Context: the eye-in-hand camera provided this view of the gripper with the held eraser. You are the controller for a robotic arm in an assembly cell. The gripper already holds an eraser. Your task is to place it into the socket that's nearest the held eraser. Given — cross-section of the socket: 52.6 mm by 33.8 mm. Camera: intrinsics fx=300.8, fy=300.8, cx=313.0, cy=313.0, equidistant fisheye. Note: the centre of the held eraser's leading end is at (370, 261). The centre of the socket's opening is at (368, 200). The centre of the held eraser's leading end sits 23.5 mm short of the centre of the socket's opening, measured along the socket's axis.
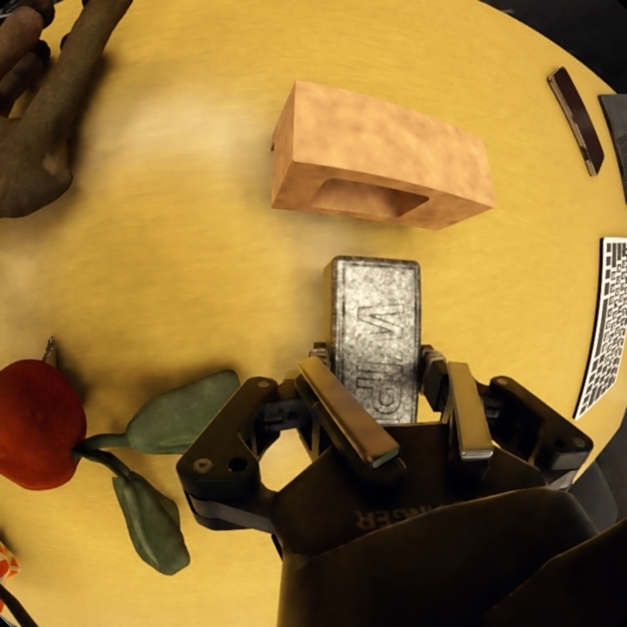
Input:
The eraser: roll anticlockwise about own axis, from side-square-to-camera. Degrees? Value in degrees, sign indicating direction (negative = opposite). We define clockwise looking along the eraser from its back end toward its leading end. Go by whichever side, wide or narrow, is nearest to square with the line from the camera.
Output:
-19

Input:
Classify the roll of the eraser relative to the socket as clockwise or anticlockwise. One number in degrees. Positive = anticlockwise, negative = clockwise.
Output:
8

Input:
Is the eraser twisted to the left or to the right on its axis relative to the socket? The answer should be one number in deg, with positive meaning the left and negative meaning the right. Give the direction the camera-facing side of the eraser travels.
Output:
8

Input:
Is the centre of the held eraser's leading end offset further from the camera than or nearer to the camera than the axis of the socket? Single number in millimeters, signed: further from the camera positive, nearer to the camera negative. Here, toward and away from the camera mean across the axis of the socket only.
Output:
33

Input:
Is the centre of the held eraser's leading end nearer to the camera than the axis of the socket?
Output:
No

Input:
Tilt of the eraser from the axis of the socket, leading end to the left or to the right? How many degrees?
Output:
1 degree right

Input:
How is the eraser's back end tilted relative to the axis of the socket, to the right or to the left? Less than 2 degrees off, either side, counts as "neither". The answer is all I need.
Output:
neither

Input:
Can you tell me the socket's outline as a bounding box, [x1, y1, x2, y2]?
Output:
[305, 176, 433, 218]

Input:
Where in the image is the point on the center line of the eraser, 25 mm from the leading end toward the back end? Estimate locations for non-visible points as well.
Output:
(370, 305)

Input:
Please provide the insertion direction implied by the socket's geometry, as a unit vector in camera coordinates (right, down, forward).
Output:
[0.00, -1.00, 0.03]

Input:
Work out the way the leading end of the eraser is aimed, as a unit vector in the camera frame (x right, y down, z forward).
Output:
[0.01, -1.00, 0.04]

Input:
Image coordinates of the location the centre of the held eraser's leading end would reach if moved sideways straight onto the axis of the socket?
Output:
(370, 247)

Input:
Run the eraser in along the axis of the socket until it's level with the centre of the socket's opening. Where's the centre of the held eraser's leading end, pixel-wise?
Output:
(369, 222)
